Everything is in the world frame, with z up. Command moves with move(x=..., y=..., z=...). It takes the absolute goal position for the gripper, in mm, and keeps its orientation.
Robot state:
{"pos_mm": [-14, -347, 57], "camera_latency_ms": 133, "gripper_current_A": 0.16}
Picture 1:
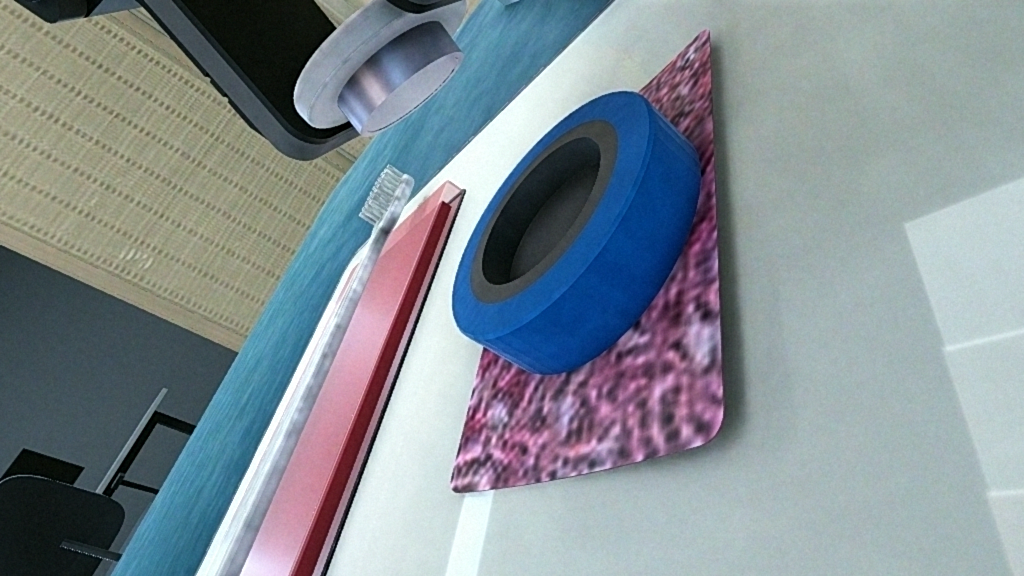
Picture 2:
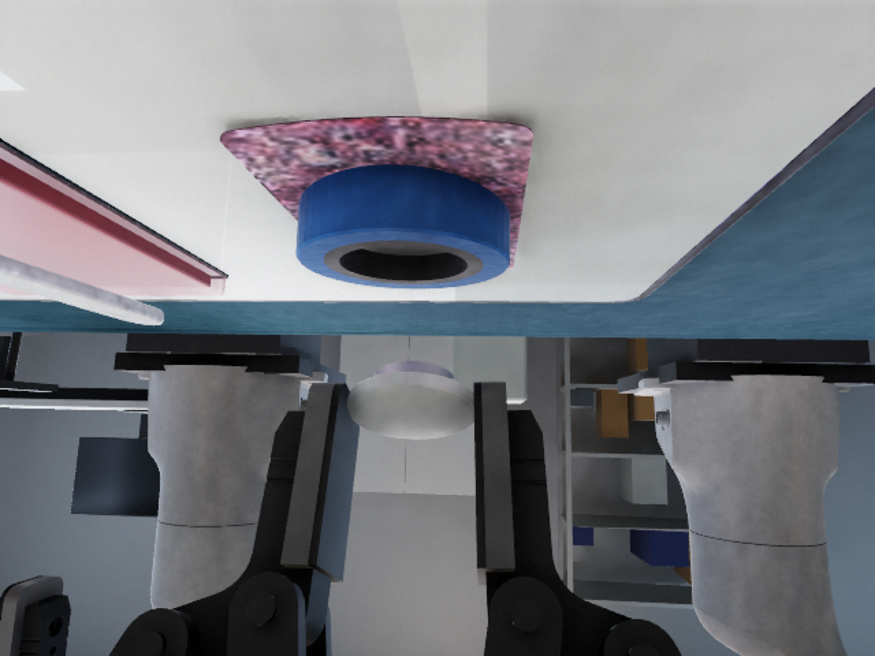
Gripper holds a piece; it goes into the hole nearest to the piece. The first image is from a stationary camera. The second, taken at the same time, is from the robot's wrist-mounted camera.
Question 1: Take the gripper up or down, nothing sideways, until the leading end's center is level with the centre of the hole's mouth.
move(x=-14, y=-347, z=30)
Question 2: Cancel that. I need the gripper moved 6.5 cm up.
move(x=-14, y=-347, z=122)
